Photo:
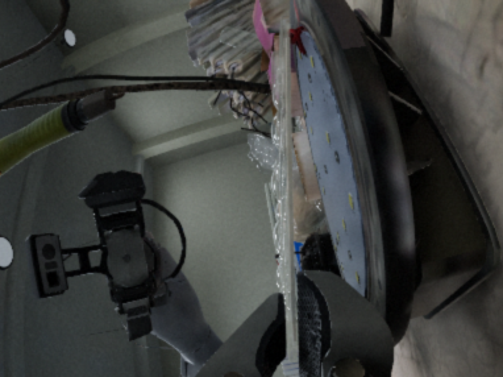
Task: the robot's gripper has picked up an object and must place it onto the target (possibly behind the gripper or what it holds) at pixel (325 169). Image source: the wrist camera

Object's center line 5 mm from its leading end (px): (284, 189)
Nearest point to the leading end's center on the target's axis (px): (289, 177)

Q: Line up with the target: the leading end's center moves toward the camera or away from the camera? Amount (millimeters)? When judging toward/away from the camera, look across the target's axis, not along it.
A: Hard to tell from this view: probably between 27 mm toward and 3 mm away. A closer look or another angle would help.
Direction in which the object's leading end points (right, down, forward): [1.00, -0.02, 0.02]
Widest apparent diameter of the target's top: 278 px
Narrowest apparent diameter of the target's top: 34 px

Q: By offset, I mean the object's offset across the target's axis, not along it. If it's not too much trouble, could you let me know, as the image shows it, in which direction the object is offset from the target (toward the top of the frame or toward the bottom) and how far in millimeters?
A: Toward the bottom of the frame, 7 mm

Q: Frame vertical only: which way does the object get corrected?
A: Toward the top

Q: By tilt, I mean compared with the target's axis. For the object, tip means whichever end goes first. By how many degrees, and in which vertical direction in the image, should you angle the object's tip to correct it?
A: 11° up
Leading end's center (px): (292, 189)
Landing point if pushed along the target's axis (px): (325, 181)
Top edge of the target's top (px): (295, 44)
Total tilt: 11°
